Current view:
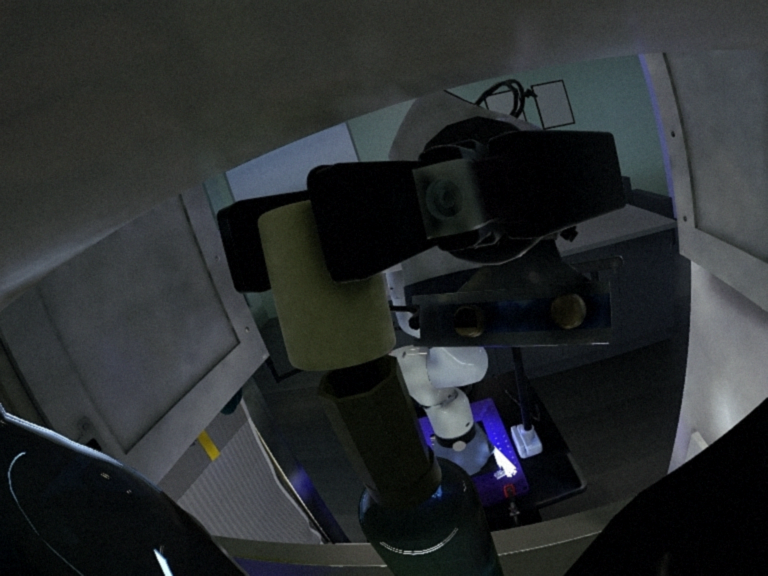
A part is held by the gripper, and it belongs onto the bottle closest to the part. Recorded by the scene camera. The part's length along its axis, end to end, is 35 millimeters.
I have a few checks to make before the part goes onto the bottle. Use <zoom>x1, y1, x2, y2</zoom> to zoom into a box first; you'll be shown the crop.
<zoom>250, 250, 440, 440</zoom>
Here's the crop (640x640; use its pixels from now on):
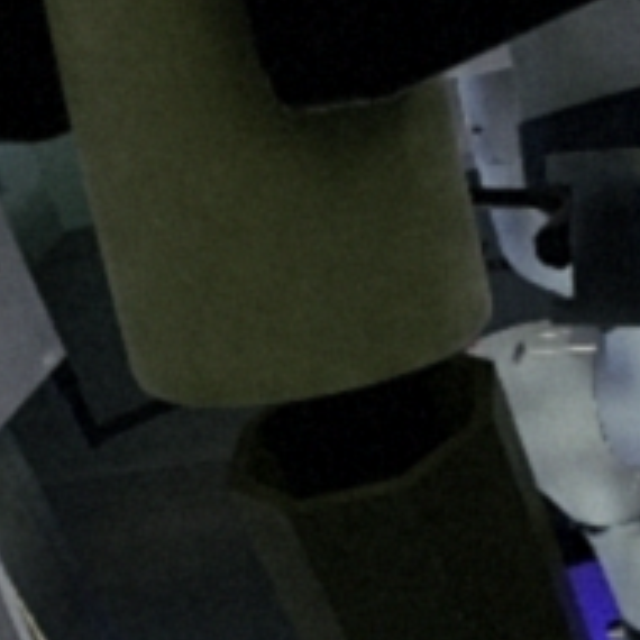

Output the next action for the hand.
Tilt the part's back end 10 degrees left and 10 degrees to the near side, pivoting on its bottom. Move the part 1.1 mm right and 1.6 mm to the near side. Then push it straight on.
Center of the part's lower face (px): (316, 353)
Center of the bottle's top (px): (361, 420)
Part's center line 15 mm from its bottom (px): (273, 140)
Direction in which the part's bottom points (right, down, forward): [0.17, 0.98, 0.10]
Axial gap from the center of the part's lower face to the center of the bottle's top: 5.4 mm
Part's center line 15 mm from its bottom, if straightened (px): (239, 157)
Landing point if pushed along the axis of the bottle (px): (341, 416)
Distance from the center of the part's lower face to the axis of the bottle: 2.0 mm
